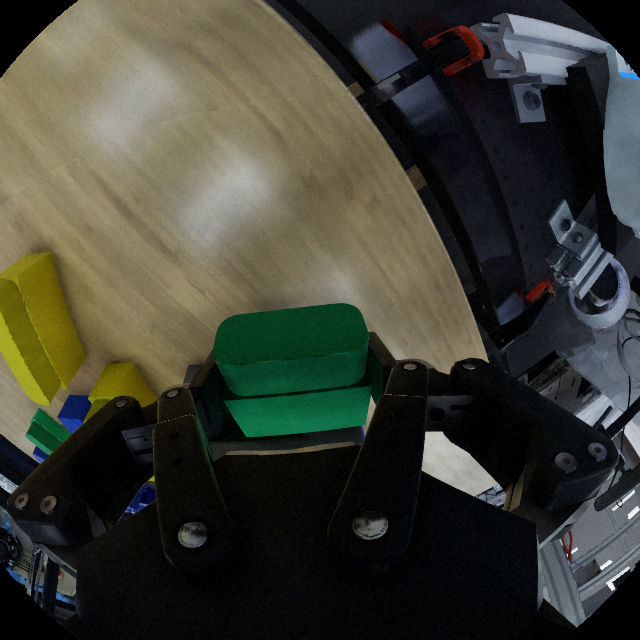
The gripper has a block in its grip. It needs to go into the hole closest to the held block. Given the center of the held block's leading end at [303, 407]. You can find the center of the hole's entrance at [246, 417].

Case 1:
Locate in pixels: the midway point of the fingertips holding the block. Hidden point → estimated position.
[295, 358]

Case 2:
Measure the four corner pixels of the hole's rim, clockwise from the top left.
[200, 399], [299, 392], [303, 436], [191, 441]

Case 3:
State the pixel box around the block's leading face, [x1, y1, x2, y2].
[245, 377, 366, 437]

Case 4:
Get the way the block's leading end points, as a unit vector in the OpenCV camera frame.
[0.05, 0.74, 0.67]

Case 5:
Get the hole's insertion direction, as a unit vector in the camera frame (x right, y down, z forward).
[0.04, 0.82, 0.57]

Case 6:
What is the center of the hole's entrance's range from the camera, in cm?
16.6 cm

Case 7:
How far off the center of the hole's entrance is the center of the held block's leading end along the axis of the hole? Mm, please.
9 mm

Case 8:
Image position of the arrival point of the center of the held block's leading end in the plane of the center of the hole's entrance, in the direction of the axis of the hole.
[304, 416]

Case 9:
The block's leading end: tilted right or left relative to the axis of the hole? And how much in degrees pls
Right, 3°

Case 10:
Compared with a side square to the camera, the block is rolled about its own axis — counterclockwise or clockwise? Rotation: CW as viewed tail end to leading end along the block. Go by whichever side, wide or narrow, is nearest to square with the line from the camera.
Clockwise

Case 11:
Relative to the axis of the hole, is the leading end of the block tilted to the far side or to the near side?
Far side

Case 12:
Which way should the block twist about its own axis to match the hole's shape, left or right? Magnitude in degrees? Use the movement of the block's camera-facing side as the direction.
Right, 1°

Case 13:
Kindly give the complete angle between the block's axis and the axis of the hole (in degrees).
8°
